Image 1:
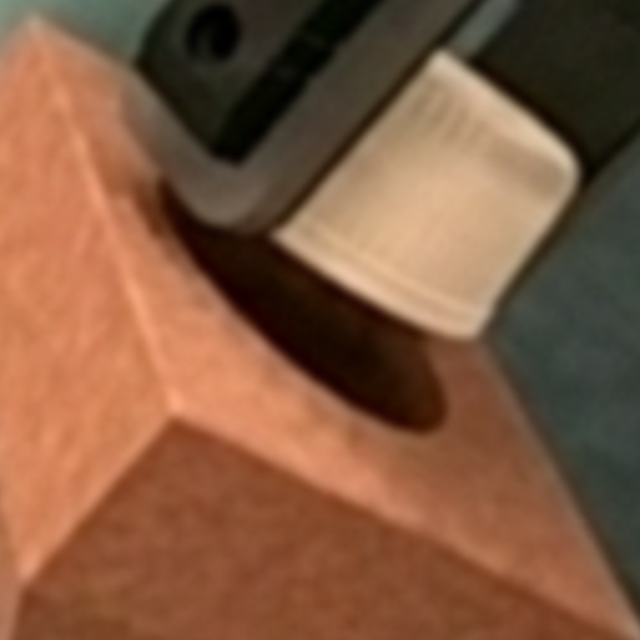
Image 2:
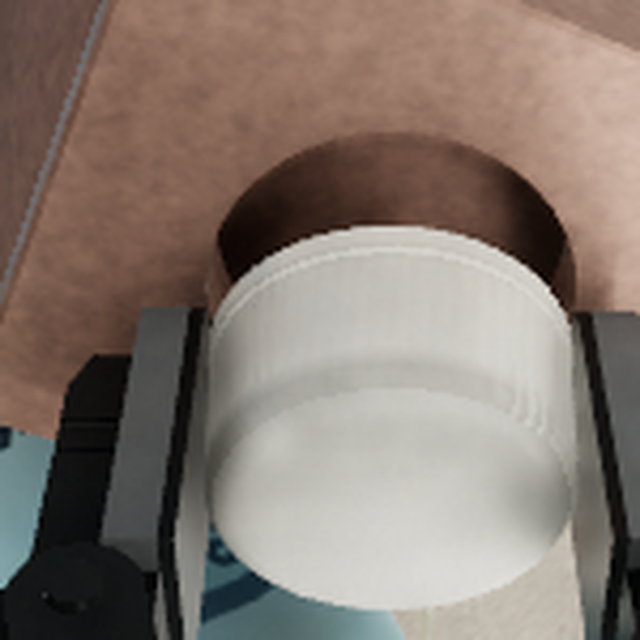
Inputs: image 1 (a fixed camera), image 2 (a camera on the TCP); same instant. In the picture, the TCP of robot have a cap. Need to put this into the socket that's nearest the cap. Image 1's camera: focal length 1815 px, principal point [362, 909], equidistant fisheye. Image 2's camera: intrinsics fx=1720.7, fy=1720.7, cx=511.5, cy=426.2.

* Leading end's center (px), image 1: [323, 227]
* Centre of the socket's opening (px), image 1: [307, 294]
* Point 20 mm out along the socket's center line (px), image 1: [432, 163]
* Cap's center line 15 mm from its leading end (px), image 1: [402, 114]
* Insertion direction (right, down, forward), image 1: [-0.66, 0.56, 0.49]
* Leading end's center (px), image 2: [391, 358]
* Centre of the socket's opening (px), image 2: [393, 293]
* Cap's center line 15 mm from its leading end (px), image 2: [392, 463]
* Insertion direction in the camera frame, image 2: [-0.06, -0.64, 0.77]
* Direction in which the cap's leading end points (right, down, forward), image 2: [-0.05, -0.76, 0.65]
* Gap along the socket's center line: 6.1 mm
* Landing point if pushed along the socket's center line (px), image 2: [391, 326]
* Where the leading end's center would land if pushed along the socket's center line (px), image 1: [286, 266]
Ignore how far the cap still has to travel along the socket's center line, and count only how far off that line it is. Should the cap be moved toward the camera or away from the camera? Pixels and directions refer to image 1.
toward the camera
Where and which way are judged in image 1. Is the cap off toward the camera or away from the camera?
away from the camera
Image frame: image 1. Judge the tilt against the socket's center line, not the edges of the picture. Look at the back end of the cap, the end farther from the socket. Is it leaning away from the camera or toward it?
Away
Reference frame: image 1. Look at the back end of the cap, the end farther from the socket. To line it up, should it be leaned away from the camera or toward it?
Toward it
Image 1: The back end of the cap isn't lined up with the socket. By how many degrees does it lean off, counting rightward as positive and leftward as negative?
-8°
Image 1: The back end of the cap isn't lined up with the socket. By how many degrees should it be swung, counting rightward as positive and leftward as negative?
+8°
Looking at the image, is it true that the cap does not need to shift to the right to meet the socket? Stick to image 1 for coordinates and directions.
No
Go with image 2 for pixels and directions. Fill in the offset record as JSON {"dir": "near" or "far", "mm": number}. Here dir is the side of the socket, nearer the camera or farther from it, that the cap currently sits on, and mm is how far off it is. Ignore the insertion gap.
{"dir": "far", "mm": 4.5}
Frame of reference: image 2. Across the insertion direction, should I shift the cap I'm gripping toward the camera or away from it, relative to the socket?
I should shift it toward the camera.
